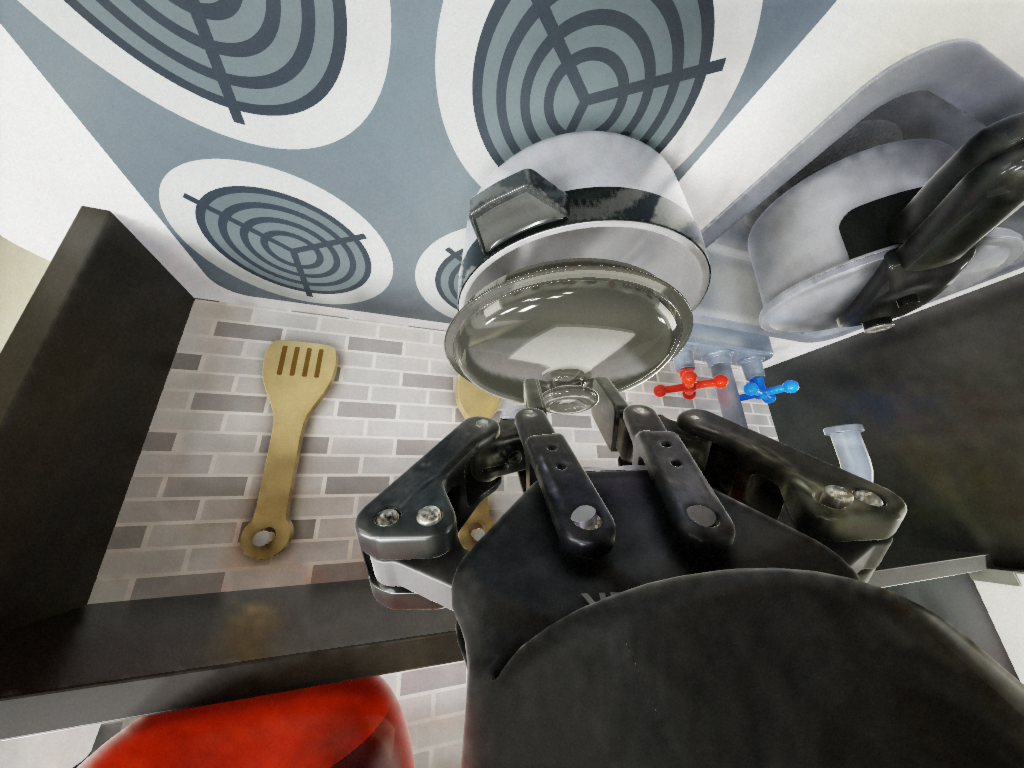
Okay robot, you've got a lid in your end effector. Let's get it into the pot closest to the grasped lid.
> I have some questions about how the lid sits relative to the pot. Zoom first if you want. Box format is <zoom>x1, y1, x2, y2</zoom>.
<zoom>290, 40, 770, 520</zoom>
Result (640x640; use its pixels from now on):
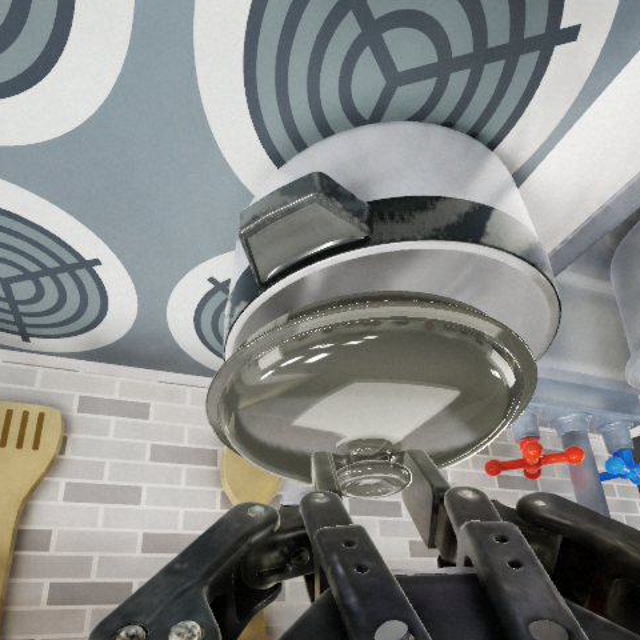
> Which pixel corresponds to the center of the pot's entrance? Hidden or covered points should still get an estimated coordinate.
(382, 366)
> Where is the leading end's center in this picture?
(362, 396)
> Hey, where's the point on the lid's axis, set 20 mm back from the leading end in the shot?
(366, 440)
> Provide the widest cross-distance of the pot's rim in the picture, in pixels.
321
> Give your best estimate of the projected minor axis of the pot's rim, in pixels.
169
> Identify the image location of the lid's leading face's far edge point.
(370, 455)
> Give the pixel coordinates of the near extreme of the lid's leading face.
(347, 292)
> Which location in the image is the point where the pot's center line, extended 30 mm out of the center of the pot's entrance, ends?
(389, 436)
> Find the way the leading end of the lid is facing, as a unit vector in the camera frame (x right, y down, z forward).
[-0.02, -0.91, 0.42]
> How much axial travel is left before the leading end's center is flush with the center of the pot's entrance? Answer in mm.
10.0 mm
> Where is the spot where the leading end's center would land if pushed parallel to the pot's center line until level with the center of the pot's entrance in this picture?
(360, 374)
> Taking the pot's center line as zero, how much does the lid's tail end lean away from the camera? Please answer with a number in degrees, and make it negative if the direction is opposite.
-5
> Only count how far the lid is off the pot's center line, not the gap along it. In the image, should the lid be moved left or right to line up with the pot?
Right
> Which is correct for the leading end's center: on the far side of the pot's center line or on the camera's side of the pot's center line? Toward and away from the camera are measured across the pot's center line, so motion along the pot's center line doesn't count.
Far side
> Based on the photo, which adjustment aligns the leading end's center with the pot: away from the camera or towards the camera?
Towards
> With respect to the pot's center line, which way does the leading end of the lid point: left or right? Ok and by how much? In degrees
1 degree left
